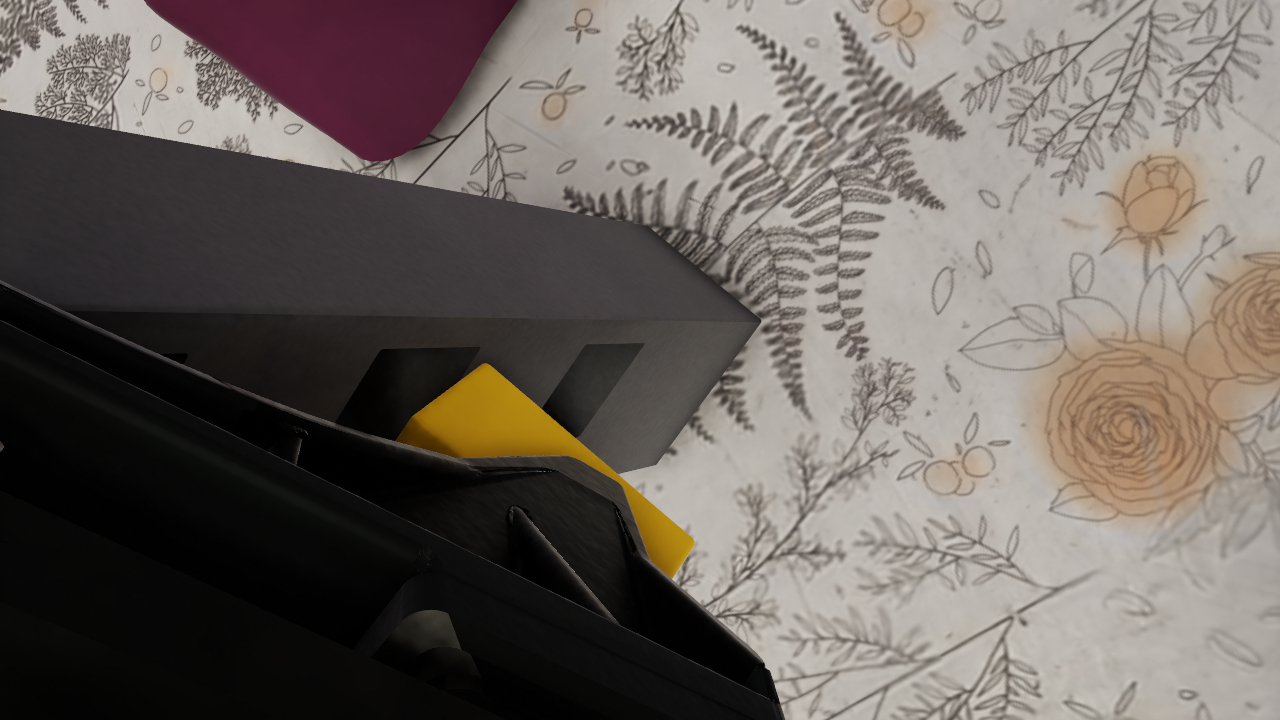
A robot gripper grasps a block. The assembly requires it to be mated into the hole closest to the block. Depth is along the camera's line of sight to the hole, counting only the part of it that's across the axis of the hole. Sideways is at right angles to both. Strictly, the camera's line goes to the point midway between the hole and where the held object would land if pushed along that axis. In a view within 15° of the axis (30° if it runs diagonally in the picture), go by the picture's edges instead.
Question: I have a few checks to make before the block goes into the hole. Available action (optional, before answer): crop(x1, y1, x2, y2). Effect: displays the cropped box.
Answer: crop(190, 240, 490, 540)
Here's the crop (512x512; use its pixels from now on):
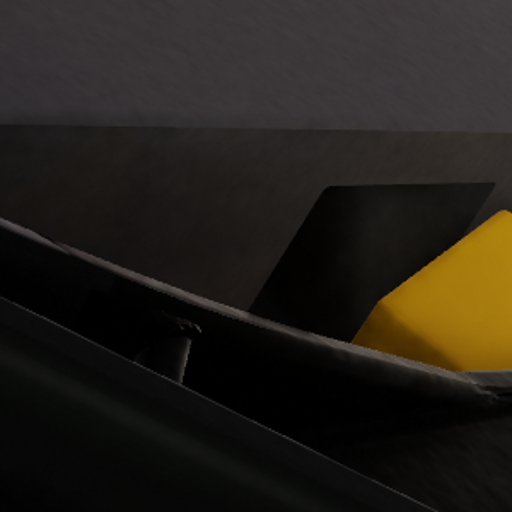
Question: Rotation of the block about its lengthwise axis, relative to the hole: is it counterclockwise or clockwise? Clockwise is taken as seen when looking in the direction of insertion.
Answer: Counterclockwise
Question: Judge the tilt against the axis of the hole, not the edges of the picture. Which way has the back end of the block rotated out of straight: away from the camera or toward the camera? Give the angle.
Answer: Away from the camera, 16°
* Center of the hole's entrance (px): x=346, y=293
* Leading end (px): x=389, y=330
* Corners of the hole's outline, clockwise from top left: x=325, y=186, x=497, y=182, x=364, y=385, x=182, y=415
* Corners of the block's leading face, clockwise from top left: x=377, y=298, x=505, y=203, x=399, y=356, x=268, y=461
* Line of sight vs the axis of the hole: 64°
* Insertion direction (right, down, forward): [-0.71, -0.62, 0.33]
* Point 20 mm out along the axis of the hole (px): x=474, y=421
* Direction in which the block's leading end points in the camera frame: [-0.76, -0.65, 0.06]
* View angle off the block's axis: 81°
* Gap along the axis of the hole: 6.2 mm
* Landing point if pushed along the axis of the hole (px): x=350, y=291
